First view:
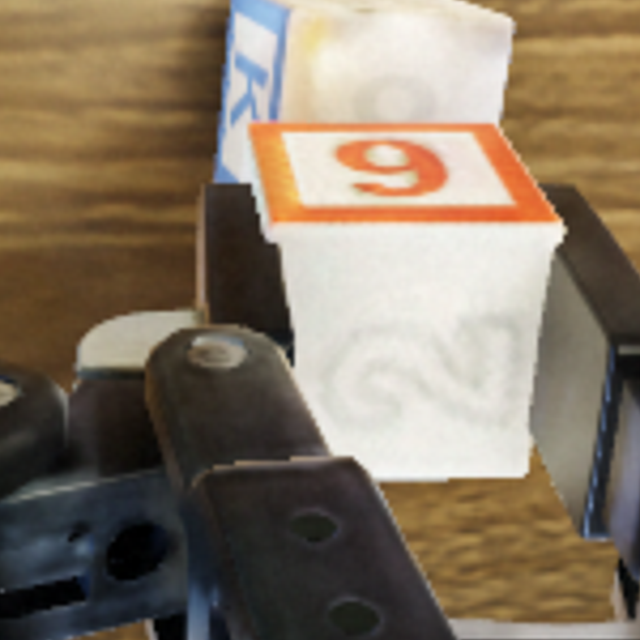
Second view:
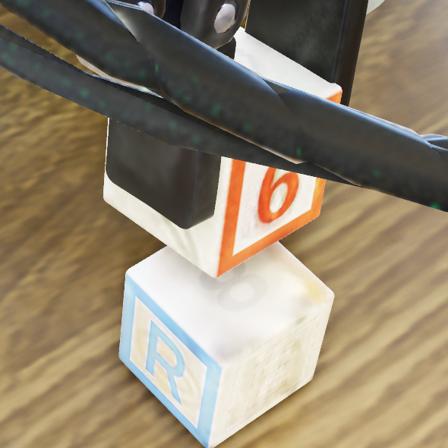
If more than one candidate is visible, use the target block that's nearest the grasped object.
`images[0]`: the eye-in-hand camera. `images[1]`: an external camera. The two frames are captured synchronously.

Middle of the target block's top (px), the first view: (390, 130)
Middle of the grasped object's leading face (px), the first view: (359, 238)
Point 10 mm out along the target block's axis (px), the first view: (418, 151)
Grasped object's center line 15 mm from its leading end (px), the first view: (379, 295)
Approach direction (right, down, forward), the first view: [-0.19, -0.31, 0.93]
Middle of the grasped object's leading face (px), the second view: (211, 209)
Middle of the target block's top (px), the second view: (230, 281)
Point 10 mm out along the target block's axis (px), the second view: (235, 247)
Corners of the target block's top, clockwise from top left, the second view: (122, 269), (237, 200), (338, 292), (223, 369)
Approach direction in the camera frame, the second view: [-0.09, 0.59, 0.80]
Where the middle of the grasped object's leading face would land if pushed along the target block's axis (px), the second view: (208, 231)
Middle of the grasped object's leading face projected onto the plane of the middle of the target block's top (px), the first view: (343, 222)

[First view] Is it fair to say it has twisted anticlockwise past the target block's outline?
Yes

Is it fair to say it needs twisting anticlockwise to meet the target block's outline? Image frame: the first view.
No

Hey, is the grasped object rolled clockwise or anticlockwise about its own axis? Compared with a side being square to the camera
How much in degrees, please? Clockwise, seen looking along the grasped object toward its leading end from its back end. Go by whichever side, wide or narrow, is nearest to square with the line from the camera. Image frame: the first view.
22° clockwise

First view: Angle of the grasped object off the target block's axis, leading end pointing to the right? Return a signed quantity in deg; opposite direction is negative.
9

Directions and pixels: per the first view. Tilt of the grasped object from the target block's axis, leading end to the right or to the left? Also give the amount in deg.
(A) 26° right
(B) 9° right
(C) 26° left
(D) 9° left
B

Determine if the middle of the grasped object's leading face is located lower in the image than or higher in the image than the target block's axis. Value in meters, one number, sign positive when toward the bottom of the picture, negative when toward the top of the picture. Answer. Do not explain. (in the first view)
0.011

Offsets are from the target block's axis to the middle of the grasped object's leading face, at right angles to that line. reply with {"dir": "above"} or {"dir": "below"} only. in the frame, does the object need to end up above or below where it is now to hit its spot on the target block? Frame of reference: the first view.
{"dir": "above"}

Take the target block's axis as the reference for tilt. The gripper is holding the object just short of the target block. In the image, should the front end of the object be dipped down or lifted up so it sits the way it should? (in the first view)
down

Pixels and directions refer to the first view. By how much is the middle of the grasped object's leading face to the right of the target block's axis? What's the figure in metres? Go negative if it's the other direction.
-0.006

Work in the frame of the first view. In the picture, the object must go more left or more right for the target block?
More right

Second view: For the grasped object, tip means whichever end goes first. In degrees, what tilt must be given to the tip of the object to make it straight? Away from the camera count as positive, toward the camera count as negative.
+11°

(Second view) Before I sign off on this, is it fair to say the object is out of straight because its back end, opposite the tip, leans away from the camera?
Yes
